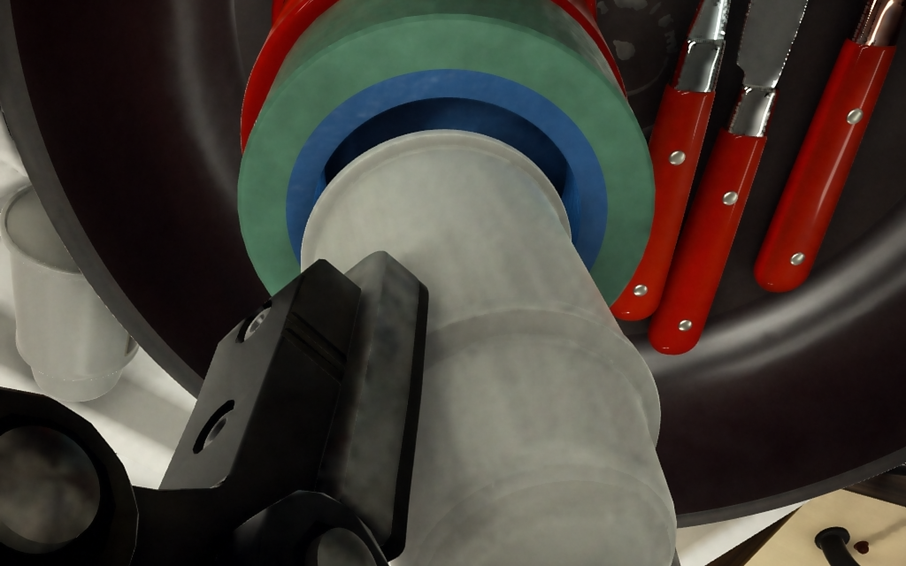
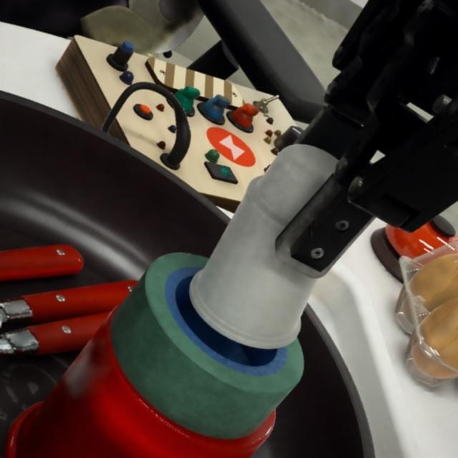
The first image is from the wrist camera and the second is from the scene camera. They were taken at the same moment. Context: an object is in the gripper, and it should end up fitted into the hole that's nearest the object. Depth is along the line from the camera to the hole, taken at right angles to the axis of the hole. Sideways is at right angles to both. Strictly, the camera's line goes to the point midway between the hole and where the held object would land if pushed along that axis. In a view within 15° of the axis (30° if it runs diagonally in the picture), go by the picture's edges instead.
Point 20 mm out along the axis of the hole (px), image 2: (255, 285)
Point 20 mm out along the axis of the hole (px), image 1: (448, 289)
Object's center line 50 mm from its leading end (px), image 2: (295, 207)
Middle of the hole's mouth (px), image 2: (227, 319)
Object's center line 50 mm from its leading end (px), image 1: (501, 445)
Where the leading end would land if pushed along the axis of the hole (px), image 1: (437, 235)
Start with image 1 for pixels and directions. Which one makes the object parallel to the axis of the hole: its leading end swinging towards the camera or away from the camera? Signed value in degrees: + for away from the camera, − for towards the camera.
-7.0
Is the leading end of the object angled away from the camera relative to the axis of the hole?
Yes
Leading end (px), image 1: (437, 259)
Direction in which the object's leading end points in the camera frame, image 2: [-0.37, 0.78, 0.50]
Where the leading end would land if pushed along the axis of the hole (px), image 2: (233, 321)
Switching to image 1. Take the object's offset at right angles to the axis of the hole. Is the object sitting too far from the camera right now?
Yes
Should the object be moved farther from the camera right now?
No
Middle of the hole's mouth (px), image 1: (447, 224)
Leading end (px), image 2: (244, 308)
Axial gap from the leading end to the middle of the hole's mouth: 7.8 mm
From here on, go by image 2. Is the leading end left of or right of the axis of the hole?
Right
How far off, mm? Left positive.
-2.4 mm
